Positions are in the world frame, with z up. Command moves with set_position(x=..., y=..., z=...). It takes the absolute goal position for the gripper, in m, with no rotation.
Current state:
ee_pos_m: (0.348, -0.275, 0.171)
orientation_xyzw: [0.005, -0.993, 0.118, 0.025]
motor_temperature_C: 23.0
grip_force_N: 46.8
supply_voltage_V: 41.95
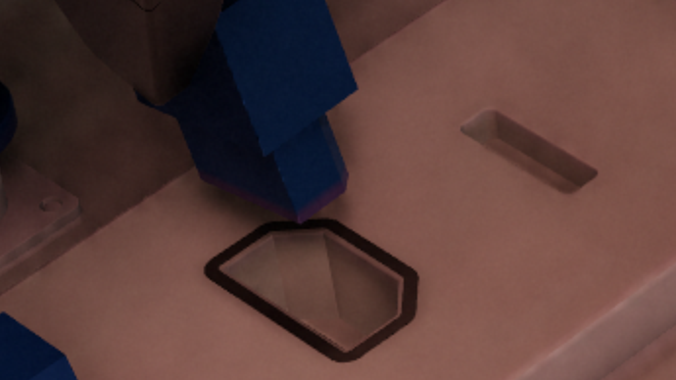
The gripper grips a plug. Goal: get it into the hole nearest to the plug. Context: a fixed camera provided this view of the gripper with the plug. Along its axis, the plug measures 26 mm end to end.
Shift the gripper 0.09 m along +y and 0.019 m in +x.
set_position(x=0.367, y=-0.185, z=0.171)
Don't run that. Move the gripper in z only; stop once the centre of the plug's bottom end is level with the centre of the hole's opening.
set_position(x=0.348, y=-0.275, z=0.162)
